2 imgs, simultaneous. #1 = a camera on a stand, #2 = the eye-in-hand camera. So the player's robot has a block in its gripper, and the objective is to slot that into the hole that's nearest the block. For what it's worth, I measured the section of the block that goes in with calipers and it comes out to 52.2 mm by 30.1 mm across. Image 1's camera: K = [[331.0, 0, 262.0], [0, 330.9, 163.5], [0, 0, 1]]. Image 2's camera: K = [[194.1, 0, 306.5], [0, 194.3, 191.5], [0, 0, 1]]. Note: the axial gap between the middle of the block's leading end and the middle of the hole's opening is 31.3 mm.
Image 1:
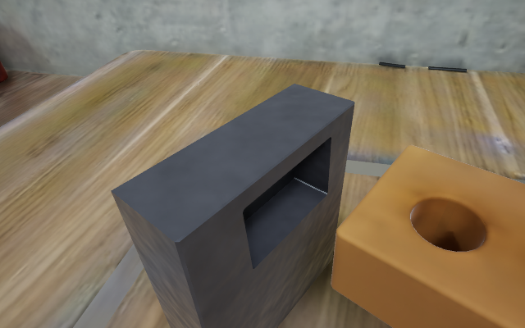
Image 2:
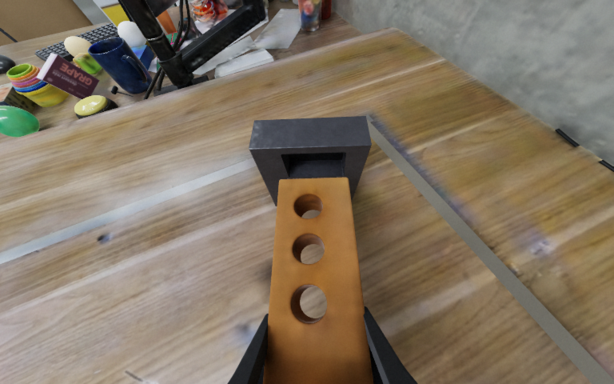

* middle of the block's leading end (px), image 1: [370, 211]
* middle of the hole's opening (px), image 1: [293, 200]
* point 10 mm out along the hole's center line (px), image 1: [314, 211]
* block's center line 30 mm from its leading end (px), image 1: [466, 259]
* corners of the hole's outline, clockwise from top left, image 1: [242, 210], [333, 133], [327, 194], [249, 273]
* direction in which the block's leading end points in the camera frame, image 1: [-0.76, -0.38, 0.53]
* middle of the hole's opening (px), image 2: [314, 165]
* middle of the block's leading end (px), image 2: [315, 187]
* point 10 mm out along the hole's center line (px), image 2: [314, 174]
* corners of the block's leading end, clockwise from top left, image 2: [279, 178], [350, 176], [346, 195], [286, 197]
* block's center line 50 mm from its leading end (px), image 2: [316, 253]
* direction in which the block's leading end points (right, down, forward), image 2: [0.01, -0.88, 0.47]
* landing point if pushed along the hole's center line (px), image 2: [314, 156]
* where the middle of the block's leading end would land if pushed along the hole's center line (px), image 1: [294, 175]
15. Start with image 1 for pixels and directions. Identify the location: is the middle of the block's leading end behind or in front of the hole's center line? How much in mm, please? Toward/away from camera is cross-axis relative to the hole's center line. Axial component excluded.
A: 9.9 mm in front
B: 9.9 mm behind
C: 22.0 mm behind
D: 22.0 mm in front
A
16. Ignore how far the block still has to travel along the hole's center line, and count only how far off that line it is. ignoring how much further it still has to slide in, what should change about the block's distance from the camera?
make it farther
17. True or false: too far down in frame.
False
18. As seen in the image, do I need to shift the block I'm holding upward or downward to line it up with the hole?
downward
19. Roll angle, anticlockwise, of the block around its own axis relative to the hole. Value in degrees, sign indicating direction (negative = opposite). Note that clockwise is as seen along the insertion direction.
+1
